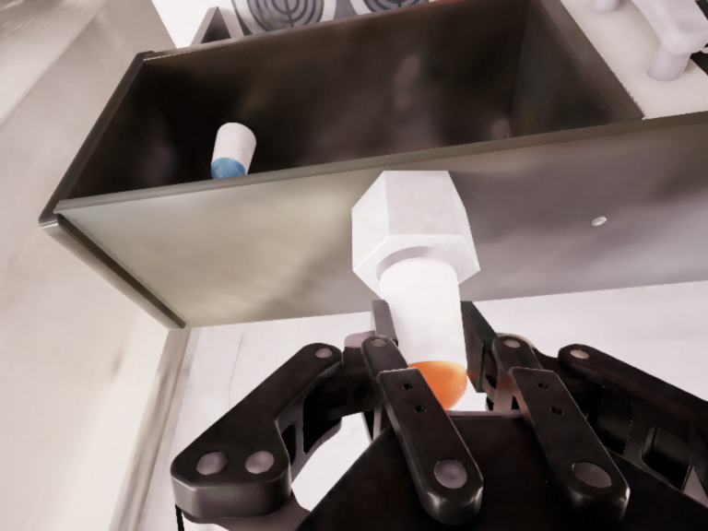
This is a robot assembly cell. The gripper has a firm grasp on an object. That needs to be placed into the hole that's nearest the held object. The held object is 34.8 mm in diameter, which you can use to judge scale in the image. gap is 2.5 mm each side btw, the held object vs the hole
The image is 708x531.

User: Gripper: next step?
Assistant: Move the object 7.0 mm to the far side. Then guide it straight in.
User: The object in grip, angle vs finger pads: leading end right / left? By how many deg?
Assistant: 0°
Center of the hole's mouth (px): [416, 271]
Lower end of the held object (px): [417, 276]
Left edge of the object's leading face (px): [381, 280]
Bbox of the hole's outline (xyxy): [375, 246, 458, 292]
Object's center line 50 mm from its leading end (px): [430, 384]
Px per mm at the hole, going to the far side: 1.1
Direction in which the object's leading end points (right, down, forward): [-0.01, -0.83, 0.56]
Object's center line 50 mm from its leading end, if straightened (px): [431, 383]
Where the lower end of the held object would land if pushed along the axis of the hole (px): [415, 263]
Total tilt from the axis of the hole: 1°
